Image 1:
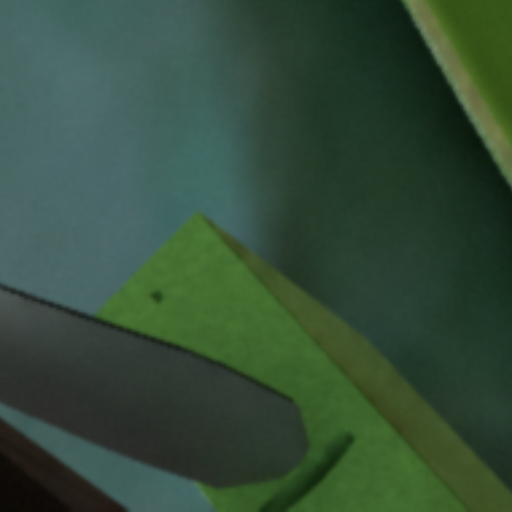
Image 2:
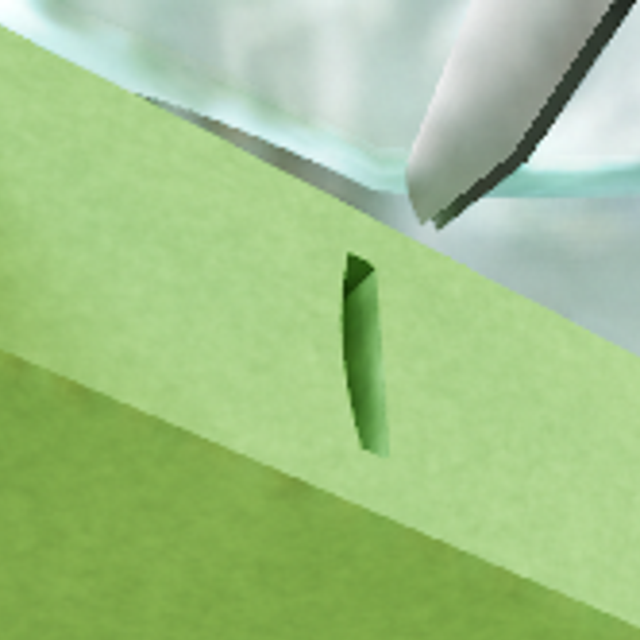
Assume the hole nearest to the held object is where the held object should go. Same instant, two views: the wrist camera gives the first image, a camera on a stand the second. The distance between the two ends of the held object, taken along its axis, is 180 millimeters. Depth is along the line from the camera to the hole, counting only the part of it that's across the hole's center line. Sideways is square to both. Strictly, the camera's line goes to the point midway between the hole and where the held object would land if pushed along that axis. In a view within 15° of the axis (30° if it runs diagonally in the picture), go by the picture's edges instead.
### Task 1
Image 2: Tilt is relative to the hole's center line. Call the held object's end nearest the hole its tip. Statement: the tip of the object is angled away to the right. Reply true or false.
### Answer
true
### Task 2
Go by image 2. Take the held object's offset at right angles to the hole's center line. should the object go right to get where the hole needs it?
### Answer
yes
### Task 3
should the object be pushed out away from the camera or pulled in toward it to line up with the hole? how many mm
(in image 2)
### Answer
pushed out away from the camera, 5.3 mm
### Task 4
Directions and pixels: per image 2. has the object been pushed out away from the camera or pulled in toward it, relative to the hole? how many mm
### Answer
pulled in toward the camera, 5.3 mm
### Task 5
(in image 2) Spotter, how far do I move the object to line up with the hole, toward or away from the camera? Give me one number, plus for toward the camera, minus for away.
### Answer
-5.3 mm
